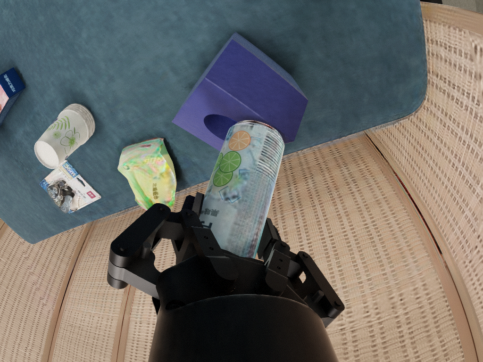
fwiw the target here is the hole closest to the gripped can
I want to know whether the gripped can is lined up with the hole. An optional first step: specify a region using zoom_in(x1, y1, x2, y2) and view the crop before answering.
zoom_in(190, 80, 420, 310)
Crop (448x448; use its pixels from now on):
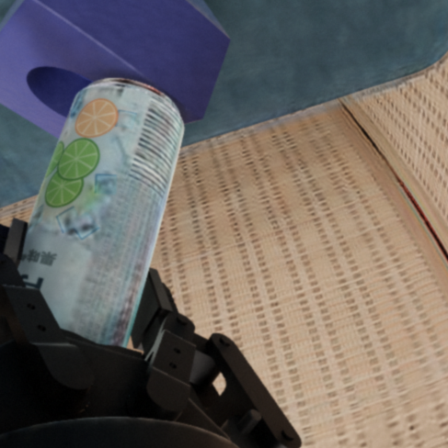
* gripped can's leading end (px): (131, 108)
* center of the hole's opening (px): (74, 99)
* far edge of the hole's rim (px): (68, 118)
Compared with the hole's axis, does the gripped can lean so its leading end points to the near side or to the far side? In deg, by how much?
far side, 5 deg
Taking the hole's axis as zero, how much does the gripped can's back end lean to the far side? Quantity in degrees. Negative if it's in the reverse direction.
-5
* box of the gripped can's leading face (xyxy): [82, 76, 181, 135]
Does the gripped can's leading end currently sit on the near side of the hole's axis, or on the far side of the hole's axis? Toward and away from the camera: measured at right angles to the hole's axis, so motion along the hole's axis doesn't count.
near side
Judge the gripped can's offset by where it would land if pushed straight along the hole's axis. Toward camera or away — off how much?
27.3 mm toward the camera.
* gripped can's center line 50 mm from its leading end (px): (102, 200)
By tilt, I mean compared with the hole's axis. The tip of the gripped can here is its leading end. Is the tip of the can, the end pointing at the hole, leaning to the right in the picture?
No
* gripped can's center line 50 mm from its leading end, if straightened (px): (90, 199)
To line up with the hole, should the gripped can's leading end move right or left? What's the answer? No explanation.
left
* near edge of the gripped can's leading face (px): (146, 83)
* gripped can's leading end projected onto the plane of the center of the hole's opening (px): (134, 102)
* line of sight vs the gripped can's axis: 59 deg
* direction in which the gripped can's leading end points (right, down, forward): [0.28, -0.90, 0.33]
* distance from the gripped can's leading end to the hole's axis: 0.0395 m
